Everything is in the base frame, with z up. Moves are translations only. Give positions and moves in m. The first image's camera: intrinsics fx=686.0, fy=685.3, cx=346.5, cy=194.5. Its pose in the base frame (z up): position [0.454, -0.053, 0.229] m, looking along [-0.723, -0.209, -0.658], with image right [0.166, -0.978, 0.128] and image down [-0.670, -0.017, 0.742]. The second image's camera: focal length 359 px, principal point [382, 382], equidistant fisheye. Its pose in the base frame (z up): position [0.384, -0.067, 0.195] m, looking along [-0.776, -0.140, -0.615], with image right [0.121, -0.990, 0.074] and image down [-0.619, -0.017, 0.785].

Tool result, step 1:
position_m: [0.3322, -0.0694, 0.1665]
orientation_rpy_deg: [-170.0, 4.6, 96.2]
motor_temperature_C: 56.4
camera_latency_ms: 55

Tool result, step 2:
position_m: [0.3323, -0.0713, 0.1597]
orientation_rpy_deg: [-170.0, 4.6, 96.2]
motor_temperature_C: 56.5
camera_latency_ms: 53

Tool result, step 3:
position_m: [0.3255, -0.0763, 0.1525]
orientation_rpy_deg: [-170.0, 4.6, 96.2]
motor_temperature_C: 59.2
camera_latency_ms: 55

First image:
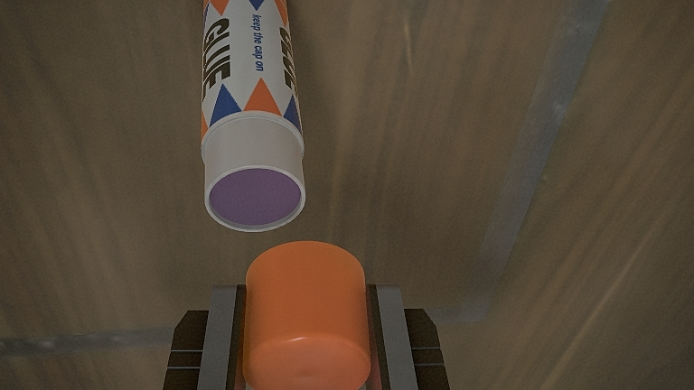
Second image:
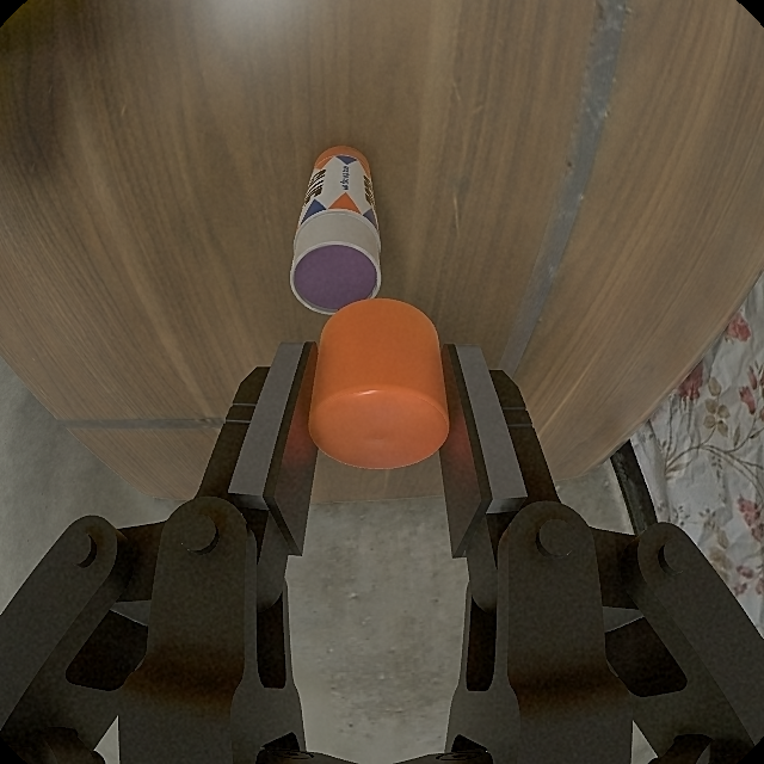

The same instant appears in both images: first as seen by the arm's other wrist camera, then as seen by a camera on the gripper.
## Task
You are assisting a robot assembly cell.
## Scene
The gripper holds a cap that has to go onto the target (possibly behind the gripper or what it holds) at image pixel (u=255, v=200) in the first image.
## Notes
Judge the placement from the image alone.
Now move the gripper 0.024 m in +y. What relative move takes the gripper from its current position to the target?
[0.0000, 0.0240, 0.0000]

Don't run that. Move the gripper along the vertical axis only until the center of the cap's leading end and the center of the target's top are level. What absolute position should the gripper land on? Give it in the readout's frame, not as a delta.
[0.3255, -0.0763, 0.1295]
